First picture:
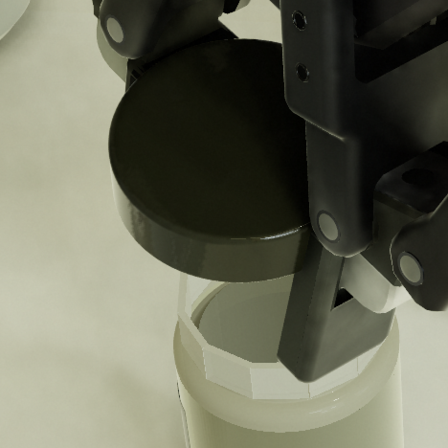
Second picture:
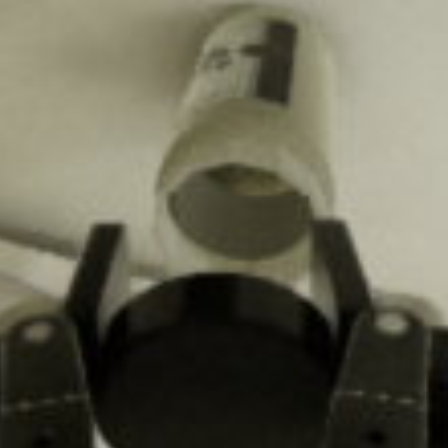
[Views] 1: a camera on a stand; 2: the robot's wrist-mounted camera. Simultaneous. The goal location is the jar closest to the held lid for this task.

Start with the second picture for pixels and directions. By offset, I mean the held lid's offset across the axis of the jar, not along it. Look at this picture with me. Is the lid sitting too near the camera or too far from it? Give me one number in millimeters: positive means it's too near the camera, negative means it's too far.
-5.8 mm
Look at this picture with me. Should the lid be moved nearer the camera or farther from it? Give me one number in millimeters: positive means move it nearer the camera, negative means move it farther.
+5.8 mm
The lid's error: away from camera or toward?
Away from the camera.
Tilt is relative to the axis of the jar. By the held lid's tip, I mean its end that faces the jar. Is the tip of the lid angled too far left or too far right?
Too far left
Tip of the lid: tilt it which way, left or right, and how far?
7.0° to the right
